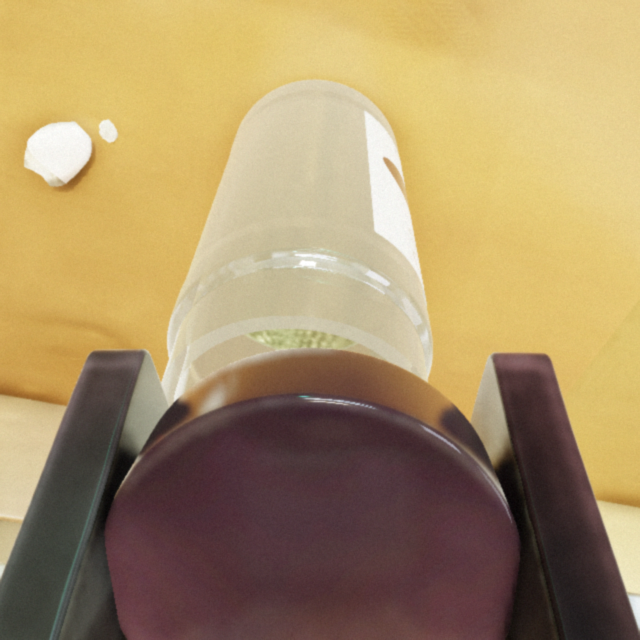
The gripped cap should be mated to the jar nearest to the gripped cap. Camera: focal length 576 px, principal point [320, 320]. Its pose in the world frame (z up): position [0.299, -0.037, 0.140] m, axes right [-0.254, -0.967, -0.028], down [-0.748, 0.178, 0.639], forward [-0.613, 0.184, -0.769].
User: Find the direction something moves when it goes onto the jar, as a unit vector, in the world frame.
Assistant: [0.00, 0.00, -1.00]
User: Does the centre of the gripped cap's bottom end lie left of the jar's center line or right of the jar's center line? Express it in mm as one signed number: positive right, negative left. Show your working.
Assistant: Leading end at [314, 512], jar at [295, 420]
Gap along the axis ≈ 14.3 mm
Pushed straight on, it lands at [318, 422]
Its miss has a component of 23.4 px right
Scale that way ≈ 7.04 px/mm
Offset = 23.4 / 7.04 = 3.3 mm
So: 3.3
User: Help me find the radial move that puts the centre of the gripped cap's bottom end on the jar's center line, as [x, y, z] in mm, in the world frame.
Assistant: [1.2, 3.1, 0.0]
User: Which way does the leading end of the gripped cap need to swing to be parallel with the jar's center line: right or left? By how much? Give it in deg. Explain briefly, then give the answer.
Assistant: Leading end at [314, 512]
10 mm back along its center line: [310, 573]
If it were straight, that would be at [311, 594]
The difference has a component of 2.8 px left
At about 9.24 px/mm, that's 2.8 / 9.24 = 0.3 mm
Its back end leans asin(0.3 / 10) = 2° that way, so its leading end points right
So: Left, 2°
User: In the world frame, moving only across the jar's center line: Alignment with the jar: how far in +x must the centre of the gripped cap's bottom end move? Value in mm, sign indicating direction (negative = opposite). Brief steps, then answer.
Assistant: Move right ≈ -3.3 mm, along [-0.31, -0.95, 0.00]
Move away from the camera ≈ -0.2 mm, along [-0.95, 0.31, 0.00]
x: -3.3 × -0.31 + -0.2 × -0.95 = 1.2 mm
So: 1.2
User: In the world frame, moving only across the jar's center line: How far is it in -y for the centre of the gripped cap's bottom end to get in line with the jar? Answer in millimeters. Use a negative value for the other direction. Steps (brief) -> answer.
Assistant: Move right ≈ -3.3 mm, along [-0.31, -0.95, 0.00]
Move away from the camera ≈ -0.2 mm, along [-0.95, 0.31, 0.00]
y: -3.3 × -0.95 + -0.2 × 0.31 = 3.1 mm
So: -3.1
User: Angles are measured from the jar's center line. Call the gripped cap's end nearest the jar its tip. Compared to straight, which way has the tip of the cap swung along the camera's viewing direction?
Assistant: Away from the camera
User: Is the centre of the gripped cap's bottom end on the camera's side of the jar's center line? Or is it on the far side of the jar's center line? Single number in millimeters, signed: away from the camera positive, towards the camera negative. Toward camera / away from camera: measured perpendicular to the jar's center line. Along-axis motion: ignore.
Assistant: 0.2
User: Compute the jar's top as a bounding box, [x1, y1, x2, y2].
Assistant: [158, 315, 431, 497]
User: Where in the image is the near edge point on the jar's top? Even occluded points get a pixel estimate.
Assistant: [299, 314]
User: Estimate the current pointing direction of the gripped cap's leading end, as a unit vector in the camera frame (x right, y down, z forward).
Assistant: [0.04, -0.33, 0.94]
